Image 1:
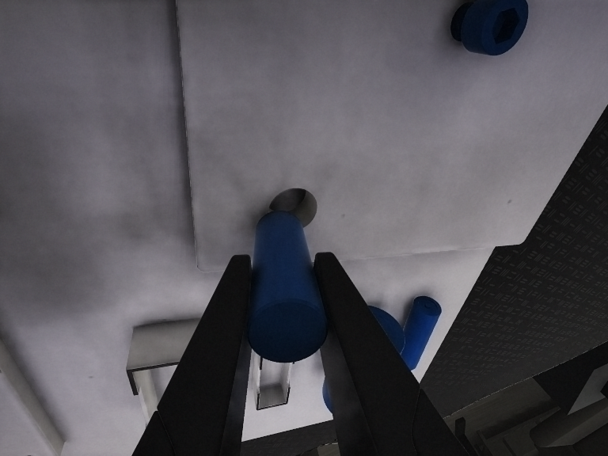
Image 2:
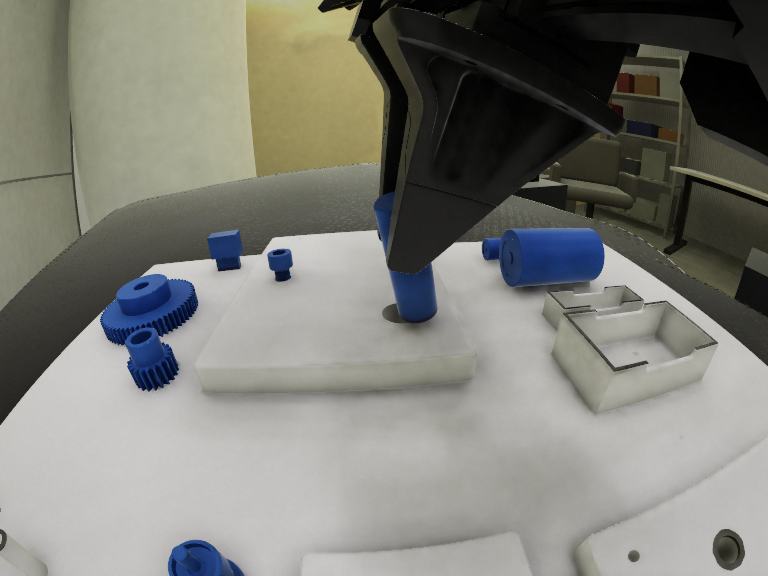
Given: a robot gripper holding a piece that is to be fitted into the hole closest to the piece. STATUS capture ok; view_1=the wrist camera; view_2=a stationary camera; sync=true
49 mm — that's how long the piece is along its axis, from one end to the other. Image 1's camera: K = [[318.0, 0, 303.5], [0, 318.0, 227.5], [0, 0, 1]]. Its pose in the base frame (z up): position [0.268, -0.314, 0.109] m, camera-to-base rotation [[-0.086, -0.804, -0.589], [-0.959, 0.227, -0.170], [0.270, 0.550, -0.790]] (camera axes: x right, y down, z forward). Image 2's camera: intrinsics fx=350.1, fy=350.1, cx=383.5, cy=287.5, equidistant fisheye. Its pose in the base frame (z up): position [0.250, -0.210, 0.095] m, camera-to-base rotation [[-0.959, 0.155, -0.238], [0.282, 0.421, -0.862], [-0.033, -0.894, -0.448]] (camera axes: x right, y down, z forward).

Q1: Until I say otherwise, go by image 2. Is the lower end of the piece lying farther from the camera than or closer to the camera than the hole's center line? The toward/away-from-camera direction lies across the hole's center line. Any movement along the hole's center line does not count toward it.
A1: closer

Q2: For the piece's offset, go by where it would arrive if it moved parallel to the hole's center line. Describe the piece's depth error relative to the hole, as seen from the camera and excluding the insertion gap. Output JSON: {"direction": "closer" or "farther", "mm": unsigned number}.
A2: {"direction": "closer", "mm": 4}
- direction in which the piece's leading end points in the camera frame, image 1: [-0.10, -0.39, 0.91]
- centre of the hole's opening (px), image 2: [402, 312]
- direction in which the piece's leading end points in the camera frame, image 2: [0.20, 0.77, 0.61]
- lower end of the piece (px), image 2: [418, 310]
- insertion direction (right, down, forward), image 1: [-0.27, -0.55, 0.79]

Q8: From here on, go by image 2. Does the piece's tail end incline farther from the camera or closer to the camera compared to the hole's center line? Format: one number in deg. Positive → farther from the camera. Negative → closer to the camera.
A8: -12

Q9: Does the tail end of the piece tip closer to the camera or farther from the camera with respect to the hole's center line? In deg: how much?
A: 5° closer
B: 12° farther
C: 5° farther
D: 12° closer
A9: D
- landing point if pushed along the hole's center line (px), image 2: [418, 317]
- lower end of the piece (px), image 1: [279, 232]

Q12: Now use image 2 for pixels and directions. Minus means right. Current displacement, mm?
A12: -7 mm

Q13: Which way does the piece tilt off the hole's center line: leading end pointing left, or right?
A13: right

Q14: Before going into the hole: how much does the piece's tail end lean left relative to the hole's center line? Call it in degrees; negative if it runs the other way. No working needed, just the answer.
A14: 9
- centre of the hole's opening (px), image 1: [293, 210]
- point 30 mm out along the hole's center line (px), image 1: [321, 268]
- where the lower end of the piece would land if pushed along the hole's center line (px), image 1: [277, 226]
